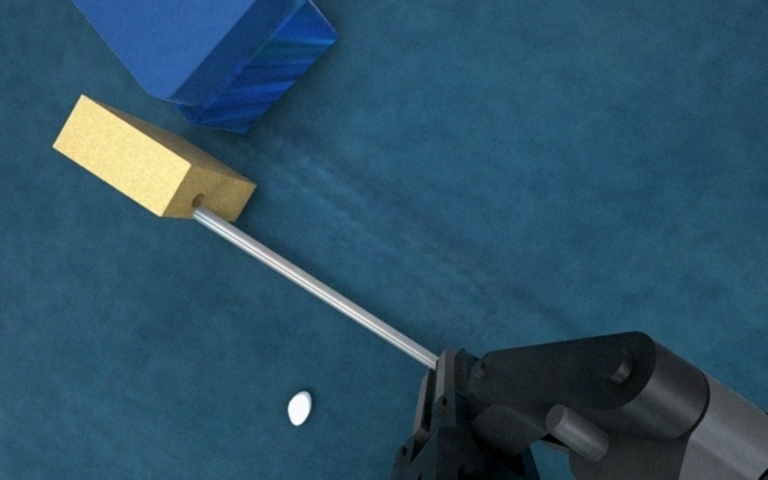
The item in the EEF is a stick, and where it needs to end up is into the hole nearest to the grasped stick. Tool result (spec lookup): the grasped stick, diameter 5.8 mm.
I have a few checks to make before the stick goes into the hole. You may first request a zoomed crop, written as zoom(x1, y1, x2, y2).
zoom(150, 160, 260, 270)
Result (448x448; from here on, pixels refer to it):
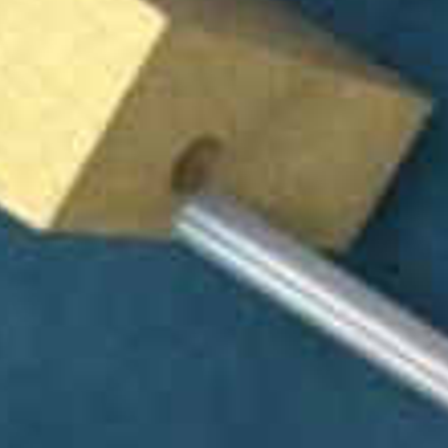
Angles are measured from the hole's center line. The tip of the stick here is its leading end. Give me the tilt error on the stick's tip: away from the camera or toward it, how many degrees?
Toward the camera, 3°
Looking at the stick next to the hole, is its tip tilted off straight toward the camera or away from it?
Its tip is tilted off toward the camera.
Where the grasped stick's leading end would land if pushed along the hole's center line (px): (172, 198)
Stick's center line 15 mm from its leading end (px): (318, 290)
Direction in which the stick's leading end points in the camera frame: [-0.84, -0.54, 0.00]
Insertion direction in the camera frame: [-0.84, -0.53, 0.06]
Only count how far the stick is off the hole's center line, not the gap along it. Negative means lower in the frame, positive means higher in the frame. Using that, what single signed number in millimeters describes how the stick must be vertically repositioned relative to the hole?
+4.0 mm
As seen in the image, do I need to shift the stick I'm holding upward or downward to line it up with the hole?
upward
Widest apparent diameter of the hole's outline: 69 px
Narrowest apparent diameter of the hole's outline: 35 px
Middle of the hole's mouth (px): (195, 163)
